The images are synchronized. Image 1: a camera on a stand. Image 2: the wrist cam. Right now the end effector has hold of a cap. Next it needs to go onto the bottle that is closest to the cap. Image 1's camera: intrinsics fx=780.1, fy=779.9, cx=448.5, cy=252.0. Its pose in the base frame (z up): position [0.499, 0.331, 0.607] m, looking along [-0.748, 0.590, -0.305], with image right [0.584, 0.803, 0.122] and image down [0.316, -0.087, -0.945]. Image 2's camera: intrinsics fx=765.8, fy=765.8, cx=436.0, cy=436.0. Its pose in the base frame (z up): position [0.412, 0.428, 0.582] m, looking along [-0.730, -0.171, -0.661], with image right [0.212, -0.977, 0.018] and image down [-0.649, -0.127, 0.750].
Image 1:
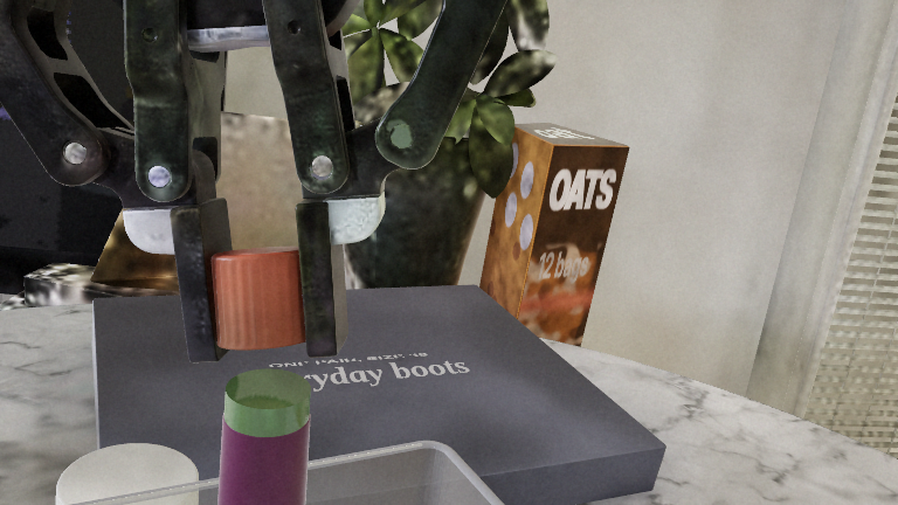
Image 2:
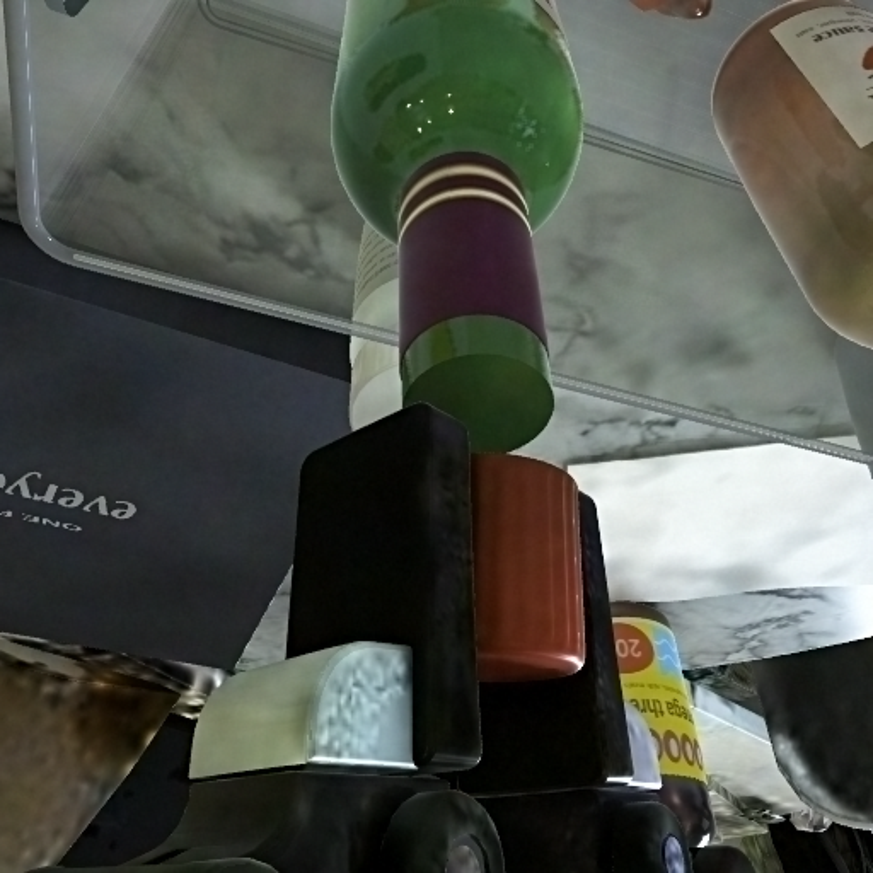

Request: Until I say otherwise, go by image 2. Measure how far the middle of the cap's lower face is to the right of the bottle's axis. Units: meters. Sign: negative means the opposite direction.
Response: -0.0003

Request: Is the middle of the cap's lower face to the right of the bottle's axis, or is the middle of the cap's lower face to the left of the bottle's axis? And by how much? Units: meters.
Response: 0.0003 m left

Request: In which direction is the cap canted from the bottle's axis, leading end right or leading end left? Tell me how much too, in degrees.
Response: 5 deg right

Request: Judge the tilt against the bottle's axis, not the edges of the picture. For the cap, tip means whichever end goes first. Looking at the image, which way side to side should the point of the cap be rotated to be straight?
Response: Left

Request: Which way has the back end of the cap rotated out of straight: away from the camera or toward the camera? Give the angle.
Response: Away from the camera, 16°

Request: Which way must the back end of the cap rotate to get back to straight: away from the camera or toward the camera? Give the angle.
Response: Toward the camera, 16°

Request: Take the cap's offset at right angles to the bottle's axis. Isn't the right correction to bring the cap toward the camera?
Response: Yes

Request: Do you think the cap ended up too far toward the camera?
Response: No
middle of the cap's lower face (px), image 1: (268, 340)
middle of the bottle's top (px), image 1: (268, 387)
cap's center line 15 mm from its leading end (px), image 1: (263, 278)
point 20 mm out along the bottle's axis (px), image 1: (273, 312)
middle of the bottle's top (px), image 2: (477, 410)
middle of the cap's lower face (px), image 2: (481, 489)
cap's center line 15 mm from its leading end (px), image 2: (479, 609)
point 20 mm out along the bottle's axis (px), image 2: (487, 534)
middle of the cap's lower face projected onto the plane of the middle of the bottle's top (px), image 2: (476, 418)
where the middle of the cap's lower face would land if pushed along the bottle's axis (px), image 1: (265, 385)

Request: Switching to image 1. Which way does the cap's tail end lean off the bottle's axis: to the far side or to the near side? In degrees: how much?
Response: 15 deg to the far side

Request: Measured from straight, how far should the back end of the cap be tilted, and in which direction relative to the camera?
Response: 15°, toward the camera
